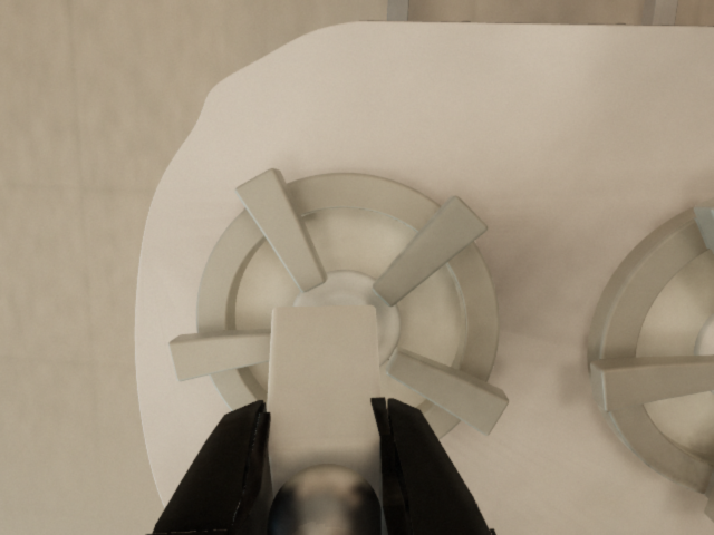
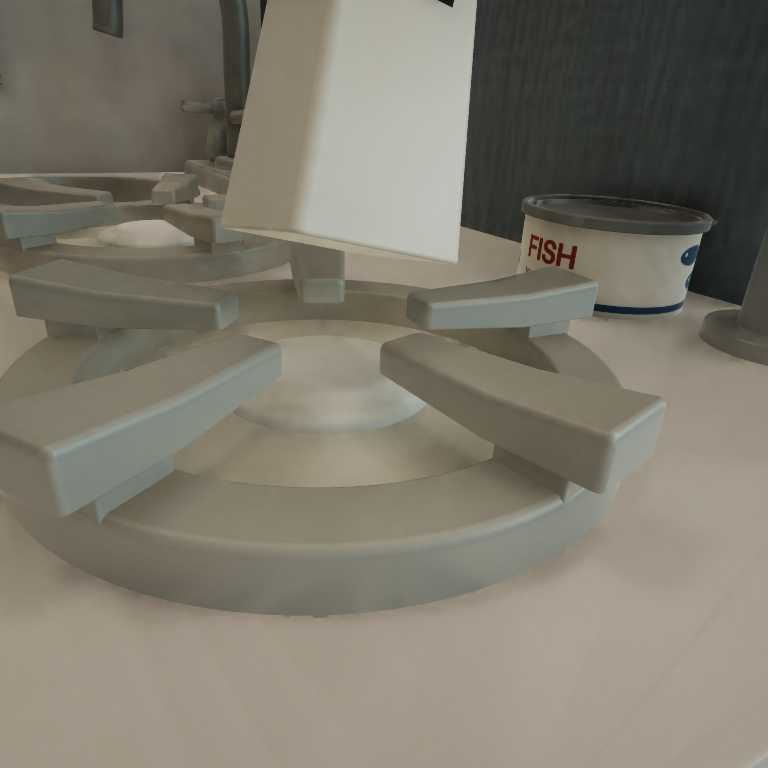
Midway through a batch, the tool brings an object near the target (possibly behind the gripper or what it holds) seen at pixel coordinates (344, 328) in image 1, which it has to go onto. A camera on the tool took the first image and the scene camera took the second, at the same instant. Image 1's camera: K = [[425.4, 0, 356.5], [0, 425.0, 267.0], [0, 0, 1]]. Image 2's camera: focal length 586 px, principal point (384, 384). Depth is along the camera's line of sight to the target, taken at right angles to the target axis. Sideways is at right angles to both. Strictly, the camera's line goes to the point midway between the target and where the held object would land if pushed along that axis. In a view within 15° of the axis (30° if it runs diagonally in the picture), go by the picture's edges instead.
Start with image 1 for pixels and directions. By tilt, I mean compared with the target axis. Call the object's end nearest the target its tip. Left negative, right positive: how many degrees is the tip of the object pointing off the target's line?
-13°
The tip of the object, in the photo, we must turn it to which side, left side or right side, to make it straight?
right
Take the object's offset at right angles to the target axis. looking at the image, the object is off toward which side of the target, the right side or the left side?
the left side
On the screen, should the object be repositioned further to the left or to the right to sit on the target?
It should be repositioned further to the right.
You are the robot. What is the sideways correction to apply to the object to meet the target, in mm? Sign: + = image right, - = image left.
+4.1 mm
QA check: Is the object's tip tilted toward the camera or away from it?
The tip is tilted 10° toward the camera.
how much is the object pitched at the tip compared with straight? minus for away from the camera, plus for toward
+10°
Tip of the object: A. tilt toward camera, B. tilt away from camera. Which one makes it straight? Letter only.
B
